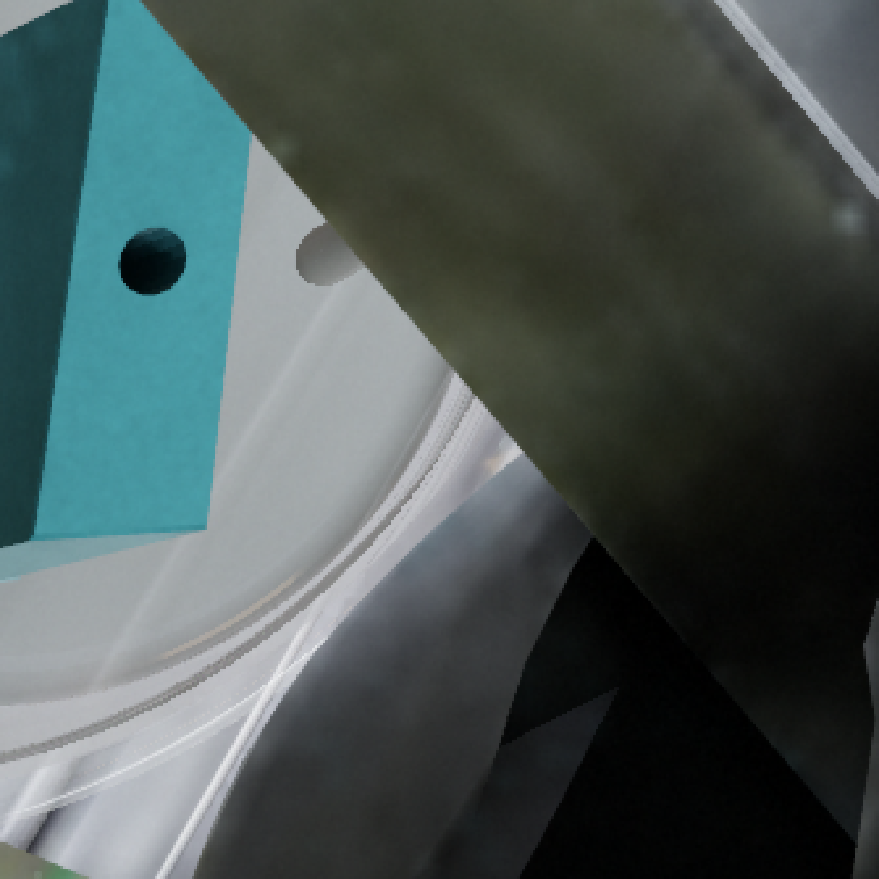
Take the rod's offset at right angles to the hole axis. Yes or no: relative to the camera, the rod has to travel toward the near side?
Yes

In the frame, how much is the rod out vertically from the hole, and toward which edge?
5 mm, toward the bottom edge

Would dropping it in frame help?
No
